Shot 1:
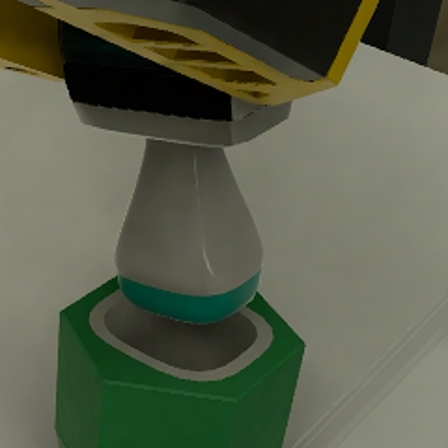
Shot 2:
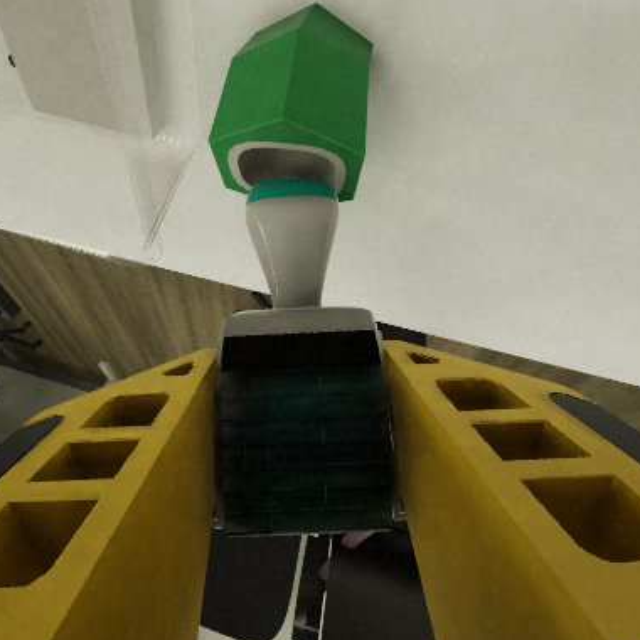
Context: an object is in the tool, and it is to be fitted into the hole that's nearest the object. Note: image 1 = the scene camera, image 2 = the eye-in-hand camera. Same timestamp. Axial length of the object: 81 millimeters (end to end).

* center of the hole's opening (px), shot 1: [179, 325]
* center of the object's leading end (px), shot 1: [189, 302]
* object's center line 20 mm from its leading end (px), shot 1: [185, 212]
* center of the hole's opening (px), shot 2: [286, 173]
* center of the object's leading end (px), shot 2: [291, 189]
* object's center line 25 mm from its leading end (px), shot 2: [295, 268]
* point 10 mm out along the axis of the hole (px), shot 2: [281, 203]
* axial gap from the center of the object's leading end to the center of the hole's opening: 2.2 mm
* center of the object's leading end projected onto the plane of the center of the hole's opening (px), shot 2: [291, 183]
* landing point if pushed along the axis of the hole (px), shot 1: [188, 311]

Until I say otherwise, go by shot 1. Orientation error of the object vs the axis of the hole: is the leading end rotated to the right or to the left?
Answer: right

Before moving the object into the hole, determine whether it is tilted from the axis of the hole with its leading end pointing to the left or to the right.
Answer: right

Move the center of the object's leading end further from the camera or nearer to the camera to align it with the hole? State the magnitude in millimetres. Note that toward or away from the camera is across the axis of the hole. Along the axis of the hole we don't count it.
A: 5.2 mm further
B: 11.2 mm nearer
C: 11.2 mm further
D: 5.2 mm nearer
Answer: D

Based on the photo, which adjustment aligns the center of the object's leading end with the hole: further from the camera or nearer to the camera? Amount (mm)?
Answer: 5.2 mm nearer

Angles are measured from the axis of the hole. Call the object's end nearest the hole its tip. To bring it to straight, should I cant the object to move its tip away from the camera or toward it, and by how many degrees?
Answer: Tip away from the camera, 4.8°

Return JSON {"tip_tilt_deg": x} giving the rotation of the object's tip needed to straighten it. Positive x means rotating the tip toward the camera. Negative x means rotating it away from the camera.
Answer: {"tip_tilt_deg": -4.8}

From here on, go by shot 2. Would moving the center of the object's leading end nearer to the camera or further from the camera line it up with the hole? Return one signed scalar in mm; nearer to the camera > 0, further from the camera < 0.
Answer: 4.9

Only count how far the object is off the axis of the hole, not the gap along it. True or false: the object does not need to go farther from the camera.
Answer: True
